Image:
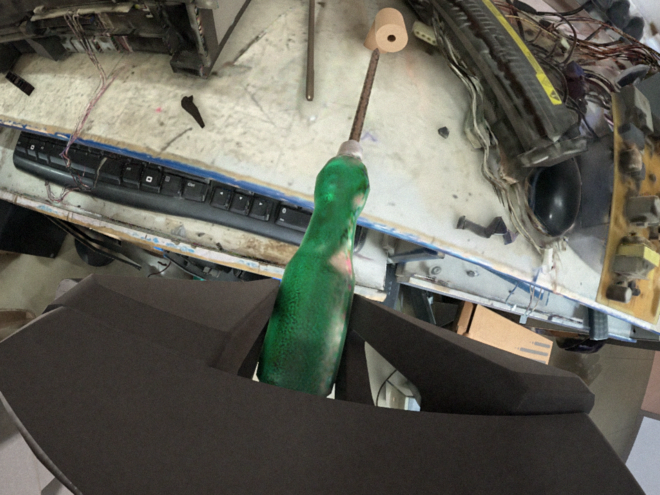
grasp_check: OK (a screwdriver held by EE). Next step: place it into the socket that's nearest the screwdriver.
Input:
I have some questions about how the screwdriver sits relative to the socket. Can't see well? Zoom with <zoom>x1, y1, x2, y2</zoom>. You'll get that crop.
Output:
<zoom>330, 0, 430, 100</zoom>
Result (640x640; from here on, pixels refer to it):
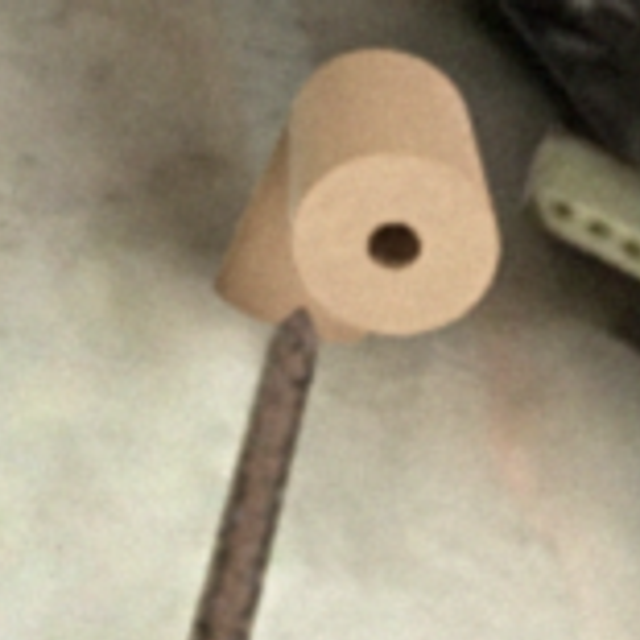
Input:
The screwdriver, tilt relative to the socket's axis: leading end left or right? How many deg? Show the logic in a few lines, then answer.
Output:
Leading end at (301, 313)
50 mm back along its center line: (233, 588)
If it were straight, that would be at (299, 550)
The difference has a component of 68.9 px left
At about 12.77 px/mm, that's 68.9 / 12.77 = 5.4 mm
Its rear end leans asin(5.4 / 50) = 6° that way, so its leading end points right
Answer: Right, 6 degrees
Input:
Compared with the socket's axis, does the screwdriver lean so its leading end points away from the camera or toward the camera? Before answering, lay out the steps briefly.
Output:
Leading end at (301, 313)
50 mm back along its center line: (233, 588)
If it were straight, that would be at (299, 550)
The difference has a component of 39.9 px away from the camera
At about 10.67 px/mm, that's 39.9 / 10.67 = 3.7 mm
Its rear end leans asin(3.7 / 50) = 4° that way, so its leading end points toward the camera
Answer: Toward
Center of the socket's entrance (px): (394, 246)
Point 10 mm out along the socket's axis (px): (397, 278)
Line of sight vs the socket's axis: 20 degrees
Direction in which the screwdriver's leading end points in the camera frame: [0.21, -0.89, 0.41]
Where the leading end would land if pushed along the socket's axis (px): (301, 247)
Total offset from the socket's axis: 9.7 mm
